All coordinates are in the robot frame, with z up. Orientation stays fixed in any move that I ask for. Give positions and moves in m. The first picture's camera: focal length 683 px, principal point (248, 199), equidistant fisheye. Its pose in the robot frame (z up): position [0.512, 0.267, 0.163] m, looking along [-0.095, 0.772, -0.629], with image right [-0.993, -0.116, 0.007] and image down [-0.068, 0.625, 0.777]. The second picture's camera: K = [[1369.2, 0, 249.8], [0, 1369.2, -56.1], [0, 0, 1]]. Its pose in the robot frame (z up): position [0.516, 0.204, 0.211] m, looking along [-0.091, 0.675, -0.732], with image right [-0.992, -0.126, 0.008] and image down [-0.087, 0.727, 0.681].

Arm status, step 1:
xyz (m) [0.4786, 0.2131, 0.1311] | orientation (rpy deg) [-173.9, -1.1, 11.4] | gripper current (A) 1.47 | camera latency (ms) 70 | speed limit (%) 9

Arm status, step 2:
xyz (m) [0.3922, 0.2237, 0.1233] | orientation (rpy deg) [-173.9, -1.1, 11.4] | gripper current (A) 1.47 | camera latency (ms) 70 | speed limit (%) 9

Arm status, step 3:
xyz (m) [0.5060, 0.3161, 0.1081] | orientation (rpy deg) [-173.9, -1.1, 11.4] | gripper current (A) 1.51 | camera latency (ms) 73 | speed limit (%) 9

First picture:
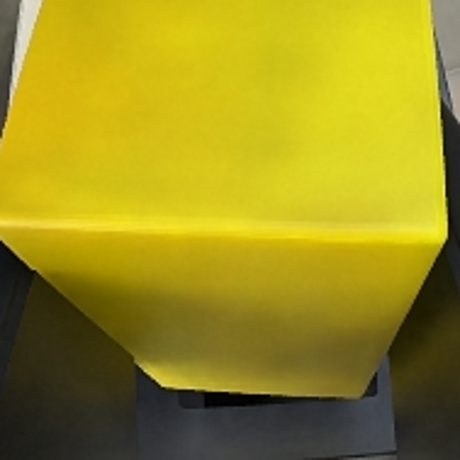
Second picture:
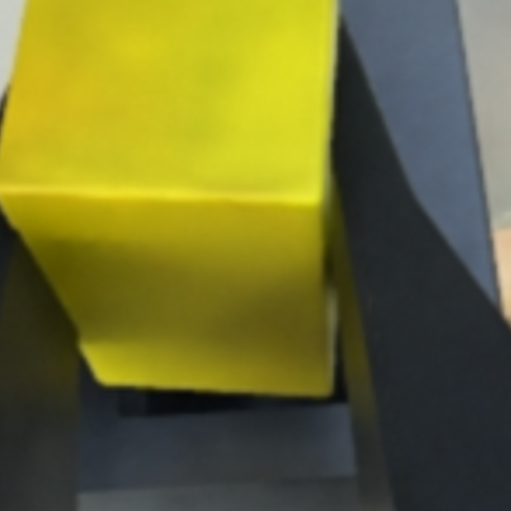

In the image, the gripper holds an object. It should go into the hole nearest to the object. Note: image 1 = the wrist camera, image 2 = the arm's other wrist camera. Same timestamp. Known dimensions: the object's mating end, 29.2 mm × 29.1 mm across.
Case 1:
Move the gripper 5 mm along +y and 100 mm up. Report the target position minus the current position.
[0.0000, 0.0050, 0.1000]
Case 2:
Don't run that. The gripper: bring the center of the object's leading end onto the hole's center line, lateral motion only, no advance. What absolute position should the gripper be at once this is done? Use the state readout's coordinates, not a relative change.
[0.5056, 0.3160, 0.1079]
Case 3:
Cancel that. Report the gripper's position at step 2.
[0.3922, 0.2237, 0.1233]
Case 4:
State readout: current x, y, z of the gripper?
[0.5060, 0.3161, 0.1081]
